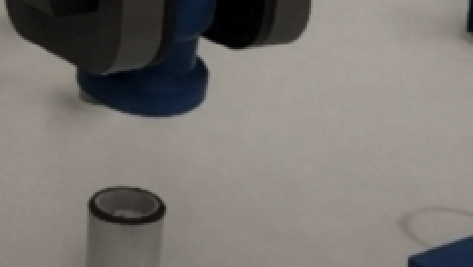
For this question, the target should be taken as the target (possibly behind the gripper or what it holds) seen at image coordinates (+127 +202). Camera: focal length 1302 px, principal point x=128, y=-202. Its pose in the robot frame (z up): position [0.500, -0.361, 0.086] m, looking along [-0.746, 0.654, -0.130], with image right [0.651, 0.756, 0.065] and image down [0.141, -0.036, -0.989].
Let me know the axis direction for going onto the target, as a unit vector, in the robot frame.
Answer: [0.00, 0.00, -1.00]

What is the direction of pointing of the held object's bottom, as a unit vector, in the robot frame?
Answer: [-0.10, -0.01, -1.00]

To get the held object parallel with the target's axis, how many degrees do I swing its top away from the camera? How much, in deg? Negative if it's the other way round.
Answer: +4

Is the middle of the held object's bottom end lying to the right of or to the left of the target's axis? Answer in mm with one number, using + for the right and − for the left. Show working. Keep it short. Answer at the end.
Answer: Bottom at x=140, y=88, target at x=127, y=202
Gap along the axis ≈ 11.3 mm
Pushed straight on, it lands at x=133, y=187
Its miss has a component of 5.3 px to the right
Scale that way ≈ 9.21 px/mm
Offset = 5.3 / 9.21 = 0.6 mm
=> +0.6

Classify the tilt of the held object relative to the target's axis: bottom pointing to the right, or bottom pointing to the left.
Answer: left

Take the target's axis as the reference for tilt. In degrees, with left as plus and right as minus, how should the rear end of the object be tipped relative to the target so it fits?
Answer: +4°

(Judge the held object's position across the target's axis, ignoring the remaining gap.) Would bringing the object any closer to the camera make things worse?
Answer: No

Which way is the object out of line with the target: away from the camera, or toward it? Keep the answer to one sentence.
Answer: It is out of line away from the camera.

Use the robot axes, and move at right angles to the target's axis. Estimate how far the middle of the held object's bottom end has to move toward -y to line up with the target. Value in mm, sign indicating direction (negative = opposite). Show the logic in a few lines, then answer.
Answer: Move to the right ≈ -0.6 mm, along [0.68, 0.74, 0.00]
Move further from the camera ≈ -3.9 mm, along [-0.74, 0.68, 0.00]
y: -0.6 × 0.74 + -3.9 × 0.68 = -3.1 mm
=> +3.1
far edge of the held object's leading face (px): x=142, y=62
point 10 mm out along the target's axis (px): x=133, y=112
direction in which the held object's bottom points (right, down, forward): [-0.13, 0.97, 0.20]
